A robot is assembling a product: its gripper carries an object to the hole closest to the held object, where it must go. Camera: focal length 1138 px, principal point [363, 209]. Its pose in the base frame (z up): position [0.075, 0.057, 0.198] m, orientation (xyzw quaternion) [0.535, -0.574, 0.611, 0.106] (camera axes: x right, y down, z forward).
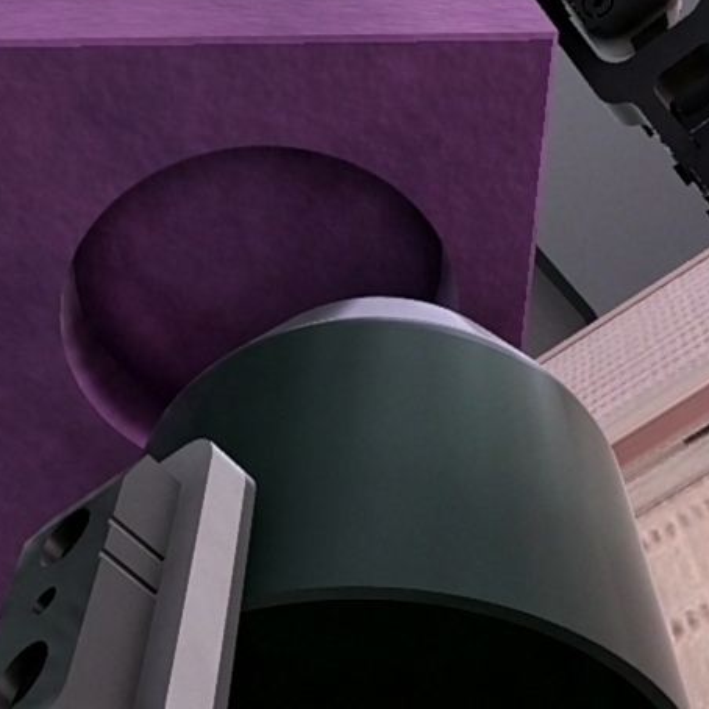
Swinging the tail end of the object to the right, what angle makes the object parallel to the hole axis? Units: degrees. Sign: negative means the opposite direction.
7
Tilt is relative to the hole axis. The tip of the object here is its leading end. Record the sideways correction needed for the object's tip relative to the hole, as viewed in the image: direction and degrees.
Left, 7°
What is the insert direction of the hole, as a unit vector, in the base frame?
[0.86, -0.52, 0.00]
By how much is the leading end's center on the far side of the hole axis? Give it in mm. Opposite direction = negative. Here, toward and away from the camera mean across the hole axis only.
9
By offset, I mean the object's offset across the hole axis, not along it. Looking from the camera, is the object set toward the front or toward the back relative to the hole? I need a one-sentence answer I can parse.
It is set toward the back.
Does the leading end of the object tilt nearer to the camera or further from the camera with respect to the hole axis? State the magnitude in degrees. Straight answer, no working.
1 deg nearer
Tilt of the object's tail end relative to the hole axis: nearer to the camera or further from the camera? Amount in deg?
1 deg further
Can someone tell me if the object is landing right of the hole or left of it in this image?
It's landing right of it.
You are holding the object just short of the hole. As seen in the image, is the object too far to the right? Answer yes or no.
Yes
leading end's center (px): [381, 420]
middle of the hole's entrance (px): [262, 324]
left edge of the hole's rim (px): [63, 347]
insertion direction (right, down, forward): [-0.10, -0.47, 0.88]
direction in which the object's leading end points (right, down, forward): [0.03, -0.50, 0.87]
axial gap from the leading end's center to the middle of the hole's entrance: 18 mm
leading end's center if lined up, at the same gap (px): [265, 389]
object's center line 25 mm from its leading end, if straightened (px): [400, 530]
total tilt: 8 deg
